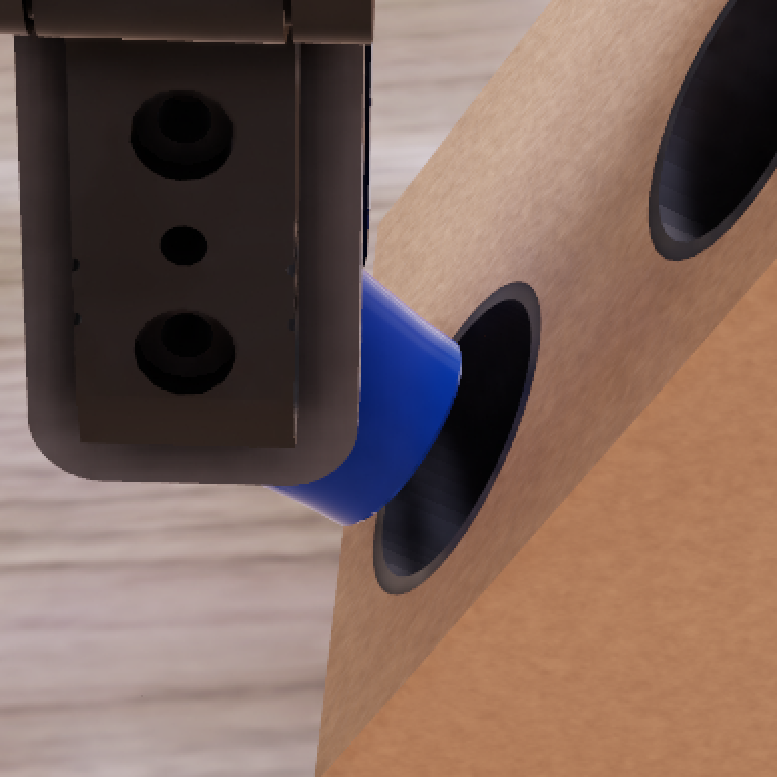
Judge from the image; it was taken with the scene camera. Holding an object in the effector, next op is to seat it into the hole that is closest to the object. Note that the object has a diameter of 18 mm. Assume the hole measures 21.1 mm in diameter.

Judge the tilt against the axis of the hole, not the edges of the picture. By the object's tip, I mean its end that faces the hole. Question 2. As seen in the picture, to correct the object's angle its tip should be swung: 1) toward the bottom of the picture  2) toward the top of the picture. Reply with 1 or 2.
2

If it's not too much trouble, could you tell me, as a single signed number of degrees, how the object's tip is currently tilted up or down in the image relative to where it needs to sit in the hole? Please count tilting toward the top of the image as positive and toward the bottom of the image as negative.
-8°

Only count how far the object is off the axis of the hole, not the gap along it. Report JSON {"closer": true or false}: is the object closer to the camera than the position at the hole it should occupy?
{"closer": false}

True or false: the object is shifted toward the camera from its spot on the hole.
False

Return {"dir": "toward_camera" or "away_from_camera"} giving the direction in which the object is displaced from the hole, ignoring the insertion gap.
{"dir": "away_from_camera"}

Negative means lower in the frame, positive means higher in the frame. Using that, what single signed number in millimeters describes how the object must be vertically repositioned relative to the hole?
+1.4 mm

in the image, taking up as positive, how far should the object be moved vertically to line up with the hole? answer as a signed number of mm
+1.4 mm
